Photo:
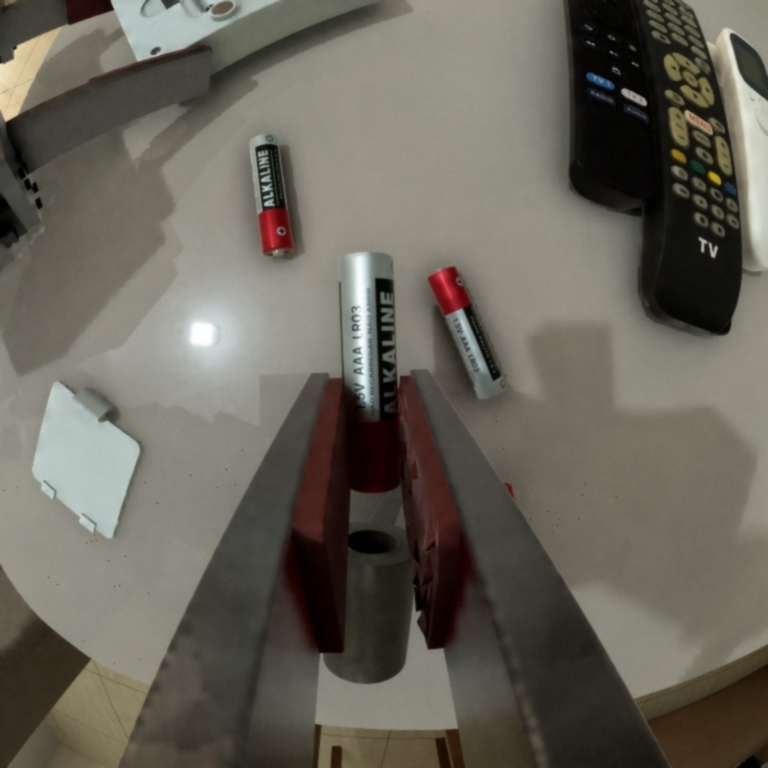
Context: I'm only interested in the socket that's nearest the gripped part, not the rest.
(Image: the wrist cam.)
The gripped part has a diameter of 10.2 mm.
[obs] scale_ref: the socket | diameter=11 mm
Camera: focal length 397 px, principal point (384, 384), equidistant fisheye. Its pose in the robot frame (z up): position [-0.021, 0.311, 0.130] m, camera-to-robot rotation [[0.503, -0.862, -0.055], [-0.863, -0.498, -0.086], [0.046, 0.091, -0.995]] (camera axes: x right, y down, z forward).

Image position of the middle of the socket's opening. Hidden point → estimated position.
(370, 541)
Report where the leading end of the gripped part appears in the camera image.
(374, 490)
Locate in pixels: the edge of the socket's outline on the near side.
(370, 554)
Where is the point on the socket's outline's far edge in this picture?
(371, 530)
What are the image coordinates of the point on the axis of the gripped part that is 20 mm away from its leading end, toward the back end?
(370, 387)
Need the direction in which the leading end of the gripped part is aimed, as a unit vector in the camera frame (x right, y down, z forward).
[0.04, 0.99, 0.10]
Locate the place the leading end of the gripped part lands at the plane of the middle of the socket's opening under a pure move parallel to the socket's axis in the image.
(370, 547)
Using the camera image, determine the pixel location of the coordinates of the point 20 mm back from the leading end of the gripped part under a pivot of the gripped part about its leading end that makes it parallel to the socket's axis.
(380, 387)
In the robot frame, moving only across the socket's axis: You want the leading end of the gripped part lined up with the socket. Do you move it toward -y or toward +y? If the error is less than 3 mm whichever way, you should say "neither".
neither
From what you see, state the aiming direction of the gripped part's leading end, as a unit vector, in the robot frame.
[-0.85, -0.53, -0.01]
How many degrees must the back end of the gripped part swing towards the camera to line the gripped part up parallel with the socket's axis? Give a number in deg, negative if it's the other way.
-1
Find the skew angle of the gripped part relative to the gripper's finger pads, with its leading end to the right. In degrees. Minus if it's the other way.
0
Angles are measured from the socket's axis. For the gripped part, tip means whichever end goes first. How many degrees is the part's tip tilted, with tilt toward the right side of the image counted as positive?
6°
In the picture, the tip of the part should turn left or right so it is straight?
left
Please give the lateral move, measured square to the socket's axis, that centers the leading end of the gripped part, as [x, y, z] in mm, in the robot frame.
[0.0, 0.0, -2.8]
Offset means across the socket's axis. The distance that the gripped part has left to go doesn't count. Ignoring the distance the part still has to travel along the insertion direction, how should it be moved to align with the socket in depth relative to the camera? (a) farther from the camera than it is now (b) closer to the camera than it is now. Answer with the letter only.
a
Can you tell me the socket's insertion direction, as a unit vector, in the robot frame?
[-0.89, -0.45, 0.00]
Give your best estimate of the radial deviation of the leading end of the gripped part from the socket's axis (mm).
3
